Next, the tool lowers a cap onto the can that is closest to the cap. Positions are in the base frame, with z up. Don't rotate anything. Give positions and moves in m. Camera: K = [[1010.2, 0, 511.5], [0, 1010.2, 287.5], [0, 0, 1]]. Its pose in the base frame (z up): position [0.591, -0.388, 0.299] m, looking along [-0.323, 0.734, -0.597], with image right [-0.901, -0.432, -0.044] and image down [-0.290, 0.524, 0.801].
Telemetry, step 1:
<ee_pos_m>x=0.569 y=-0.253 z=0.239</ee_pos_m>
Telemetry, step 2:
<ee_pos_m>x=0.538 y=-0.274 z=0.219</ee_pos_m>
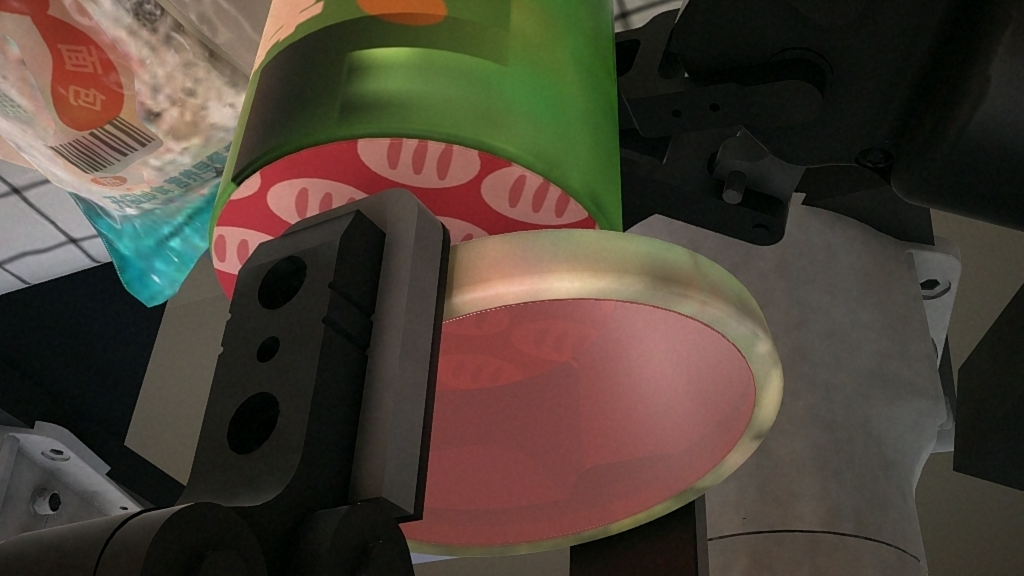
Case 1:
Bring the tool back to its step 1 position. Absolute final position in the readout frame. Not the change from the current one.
x=0.569 y=-0.253 z=0.239
